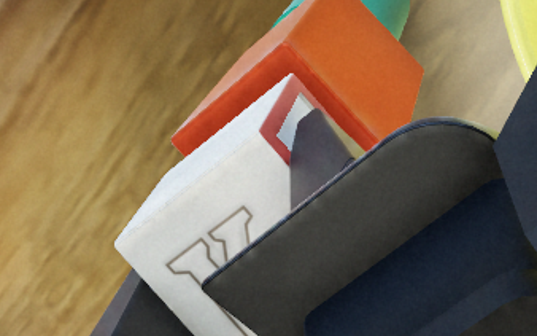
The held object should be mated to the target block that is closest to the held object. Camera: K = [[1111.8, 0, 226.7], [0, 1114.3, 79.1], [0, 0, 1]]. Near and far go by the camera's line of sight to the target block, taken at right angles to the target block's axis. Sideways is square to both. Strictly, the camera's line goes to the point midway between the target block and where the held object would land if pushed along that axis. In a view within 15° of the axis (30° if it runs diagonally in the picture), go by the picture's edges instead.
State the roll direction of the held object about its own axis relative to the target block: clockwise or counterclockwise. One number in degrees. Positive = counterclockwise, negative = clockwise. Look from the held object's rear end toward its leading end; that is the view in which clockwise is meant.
-1
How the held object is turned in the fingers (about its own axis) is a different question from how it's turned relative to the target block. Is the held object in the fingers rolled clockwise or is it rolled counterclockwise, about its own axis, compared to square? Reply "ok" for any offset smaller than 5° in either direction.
ok
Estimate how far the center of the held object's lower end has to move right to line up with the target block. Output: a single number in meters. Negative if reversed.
-0.003
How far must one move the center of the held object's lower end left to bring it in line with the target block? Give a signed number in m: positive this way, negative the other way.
0.003
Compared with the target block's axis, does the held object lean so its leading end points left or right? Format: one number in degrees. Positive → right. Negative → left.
-1
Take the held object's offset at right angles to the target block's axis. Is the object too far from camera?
Yes
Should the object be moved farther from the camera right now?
No
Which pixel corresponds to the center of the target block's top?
[280, 153]
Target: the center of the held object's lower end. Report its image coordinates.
[281, 186]
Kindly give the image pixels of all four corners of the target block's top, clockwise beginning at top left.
[166, 140], [284, 38], [400, 167], [276, 262]
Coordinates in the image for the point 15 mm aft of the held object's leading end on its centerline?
[265, 221]
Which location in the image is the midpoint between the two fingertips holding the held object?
[251, 201]
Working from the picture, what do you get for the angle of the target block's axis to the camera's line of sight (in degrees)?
23
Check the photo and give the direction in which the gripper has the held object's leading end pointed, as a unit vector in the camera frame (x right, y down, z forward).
[0.22, -0.28, 0.93]
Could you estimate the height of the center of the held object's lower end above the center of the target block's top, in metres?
0.006
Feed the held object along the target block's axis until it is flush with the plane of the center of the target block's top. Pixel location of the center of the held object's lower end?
[288, 174]
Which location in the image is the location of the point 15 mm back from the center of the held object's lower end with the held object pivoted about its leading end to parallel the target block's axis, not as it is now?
[262, 220]
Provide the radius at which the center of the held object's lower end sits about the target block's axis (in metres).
0.004
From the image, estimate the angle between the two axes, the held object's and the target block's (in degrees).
1
